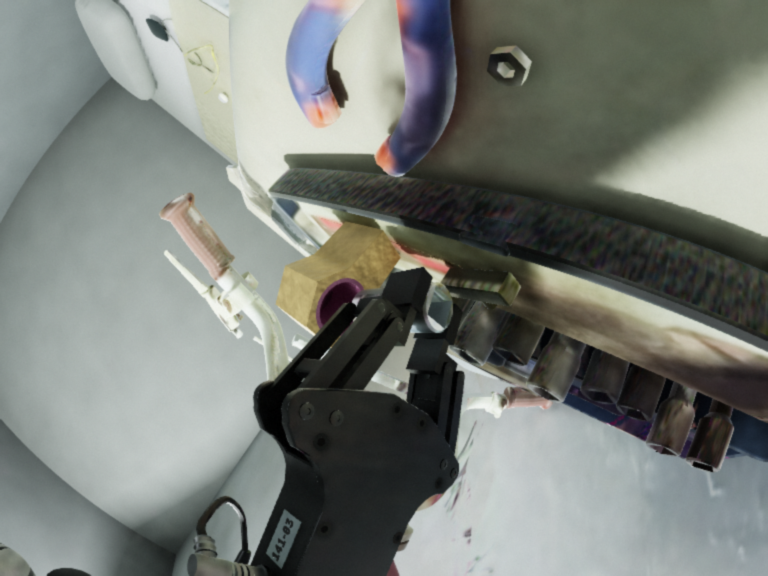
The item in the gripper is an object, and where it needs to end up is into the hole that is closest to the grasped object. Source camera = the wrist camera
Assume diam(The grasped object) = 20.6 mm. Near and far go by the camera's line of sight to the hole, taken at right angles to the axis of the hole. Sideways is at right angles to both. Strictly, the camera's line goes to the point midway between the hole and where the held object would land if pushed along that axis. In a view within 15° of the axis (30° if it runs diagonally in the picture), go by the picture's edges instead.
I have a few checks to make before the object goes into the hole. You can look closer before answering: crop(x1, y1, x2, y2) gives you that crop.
crop(260, 210, 470, 420)
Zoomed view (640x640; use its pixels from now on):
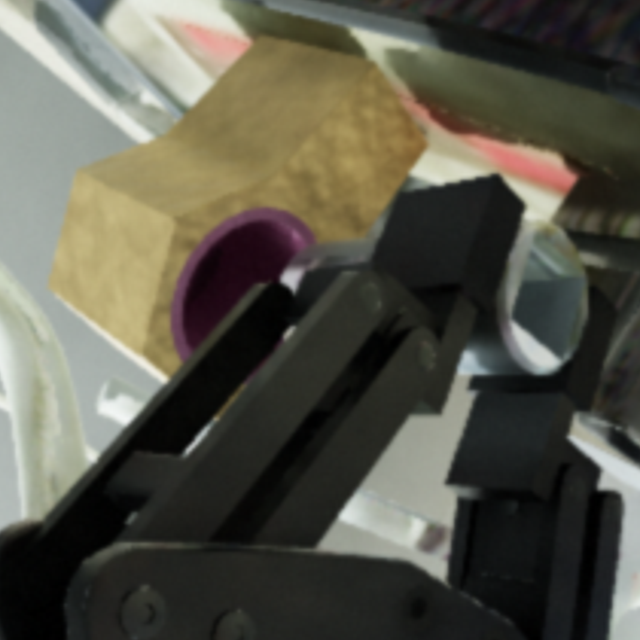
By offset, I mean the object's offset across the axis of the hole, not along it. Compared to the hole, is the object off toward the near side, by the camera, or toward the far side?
Toward the far side, 8.1 mm.
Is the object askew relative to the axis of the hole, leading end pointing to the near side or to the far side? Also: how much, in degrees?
9° to the far side
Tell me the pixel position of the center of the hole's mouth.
[251, 299]
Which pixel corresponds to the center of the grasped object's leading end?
[323, 305]
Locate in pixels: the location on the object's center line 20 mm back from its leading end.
[412, 302]
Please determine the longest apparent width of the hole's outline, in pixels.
164
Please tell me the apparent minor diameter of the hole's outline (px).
121
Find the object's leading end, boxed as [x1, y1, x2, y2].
[273, 242, 368, 369]
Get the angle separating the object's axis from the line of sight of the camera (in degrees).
42
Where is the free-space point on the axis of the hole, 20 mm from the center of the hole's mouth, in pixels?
[330, 342]
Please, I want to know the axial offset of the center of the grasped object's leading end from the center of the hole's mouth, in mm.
7.3
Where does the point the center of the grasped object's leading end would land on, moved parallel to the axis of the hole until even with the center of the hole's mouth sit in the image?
[295, 291]
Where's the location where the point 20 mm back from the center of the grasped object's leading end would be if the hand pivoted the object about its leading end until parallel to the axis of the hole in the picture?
[408, 349]
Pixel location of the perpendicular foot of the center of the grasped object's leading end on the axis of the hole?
[278, 314]
